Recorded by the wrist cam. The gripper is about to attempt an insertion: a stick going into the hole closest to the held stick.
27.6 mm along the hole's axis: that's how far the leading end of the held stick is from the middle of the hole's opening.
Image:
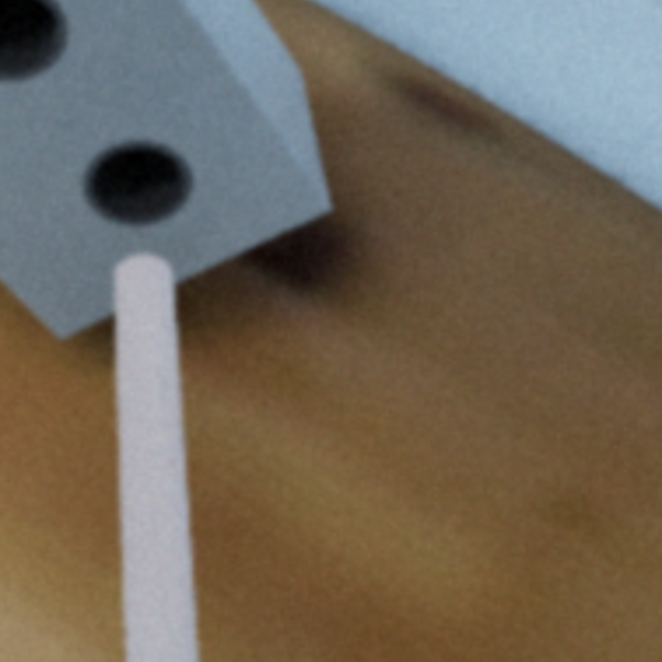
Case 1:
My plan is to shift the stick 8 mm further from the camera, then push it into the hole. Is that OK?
Not yet. Tilt the stick's rear end 3° nearer to the camera, pivoting on its leading end. Then make that move, and guide it straight in.
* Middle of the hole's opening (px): [137, 184]
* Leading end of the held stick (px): [143, 272]
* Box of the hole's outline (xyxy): [92, 148, 183, 219]
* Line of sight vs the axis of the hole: 38°
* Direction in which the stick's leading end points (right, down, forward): [-0.06, -0.86, 0.51]
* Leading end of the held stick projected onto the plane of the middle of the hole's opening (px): [136, 142]
